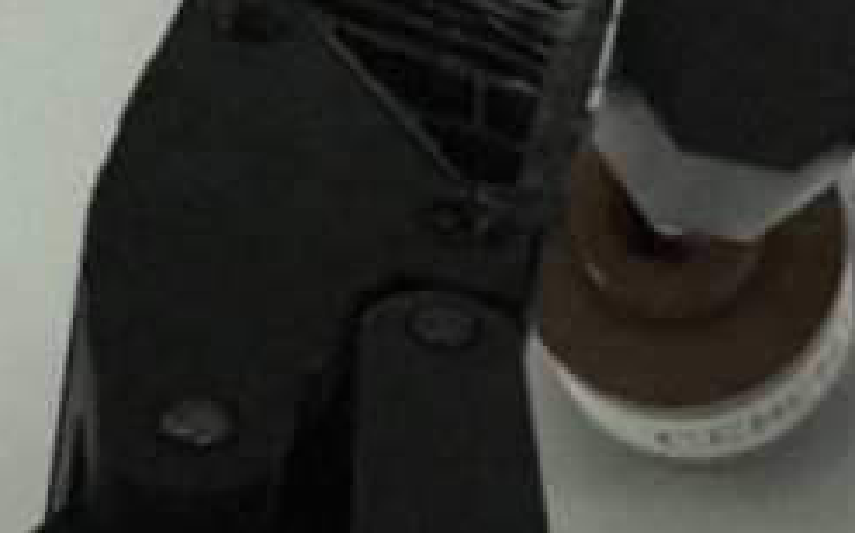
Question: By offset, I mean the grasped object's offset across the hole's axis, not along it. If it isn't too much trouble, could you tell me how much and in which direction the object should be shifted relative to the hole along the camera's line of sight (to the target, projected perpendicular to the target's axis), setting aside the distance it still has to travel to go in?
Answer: 3 mm away from the camera

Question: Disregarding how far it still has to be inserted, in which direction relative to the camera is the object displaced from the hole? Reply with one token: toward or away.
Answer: toward

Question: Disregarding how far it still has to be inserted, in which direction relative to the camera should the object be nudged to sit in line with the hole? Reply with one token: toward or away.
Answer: away

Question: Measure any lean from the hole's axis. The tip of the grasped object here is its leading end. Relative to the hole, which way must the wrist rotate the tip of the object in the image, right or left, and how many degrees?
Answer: Right, 10 degrees

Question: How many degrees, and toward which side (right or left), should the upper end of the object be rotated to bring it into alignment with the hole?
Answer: 10° to the left

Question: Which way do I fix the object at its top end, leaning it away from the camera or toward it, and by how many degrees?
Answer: Away from the camera, 9°

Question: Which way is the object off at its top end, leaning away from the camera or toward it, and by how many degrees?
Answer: Toward the camera, 9°
